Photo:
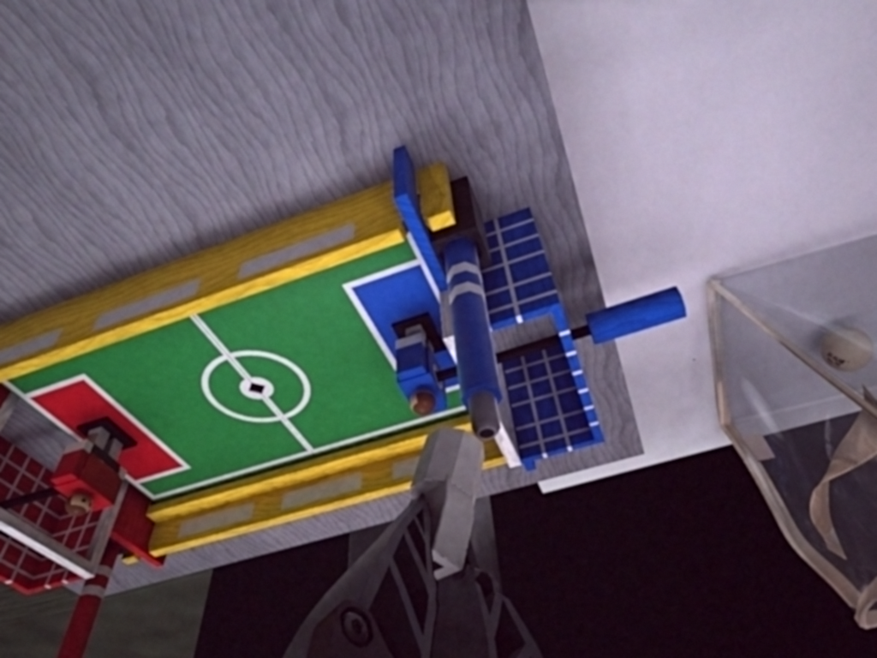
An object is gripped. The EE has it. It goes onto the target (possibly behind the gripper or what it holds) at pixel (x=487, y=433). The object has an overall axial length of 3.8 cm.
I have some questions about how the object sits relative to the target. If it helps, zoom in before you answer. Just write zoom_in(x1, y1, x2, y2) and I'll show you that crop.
zoom_in(400, 370, 560, 530)
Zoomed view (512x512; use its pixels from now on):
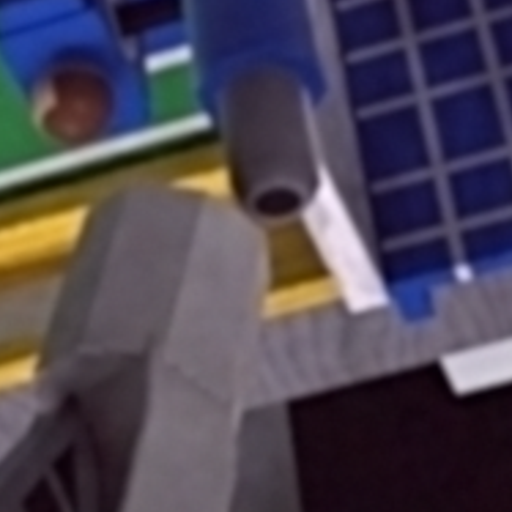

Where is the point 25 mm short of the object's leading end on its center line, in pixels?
(110, 491)

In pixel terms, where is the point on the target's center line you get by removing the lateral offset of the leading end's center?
(285, 252)

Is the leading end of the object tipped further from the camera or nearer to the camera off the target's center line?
further

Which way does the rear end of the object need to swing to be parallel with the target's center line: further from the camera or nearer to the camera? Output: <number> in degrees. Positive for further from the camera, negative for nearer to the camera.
4

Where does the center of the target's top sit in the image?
(278, 202)

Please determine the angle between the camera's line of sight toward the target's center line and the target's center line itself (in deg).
52°

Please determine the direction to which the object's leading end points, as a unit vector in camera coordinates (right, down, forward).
[0.23, -0.63, 0.74]

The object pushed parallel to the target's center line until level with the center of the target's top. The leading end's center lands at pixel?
(173, 193)

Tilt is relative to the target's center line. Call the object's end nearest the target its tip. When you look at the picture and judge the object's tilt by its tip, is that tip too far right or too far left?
The tip is too far right.

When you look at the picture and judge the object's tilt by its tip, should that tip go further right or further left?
The tip should go further left.

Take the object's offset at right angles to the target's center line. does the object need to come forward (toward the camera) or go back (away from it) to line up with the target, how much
back, 3.0 mm

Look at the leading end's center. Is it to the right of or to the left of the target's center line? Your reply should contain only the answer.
left

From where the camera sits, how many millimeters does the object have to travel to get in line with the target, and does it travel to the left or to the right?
9.3 mm, to the right

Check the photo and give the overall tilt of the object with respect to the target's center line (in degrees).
17°
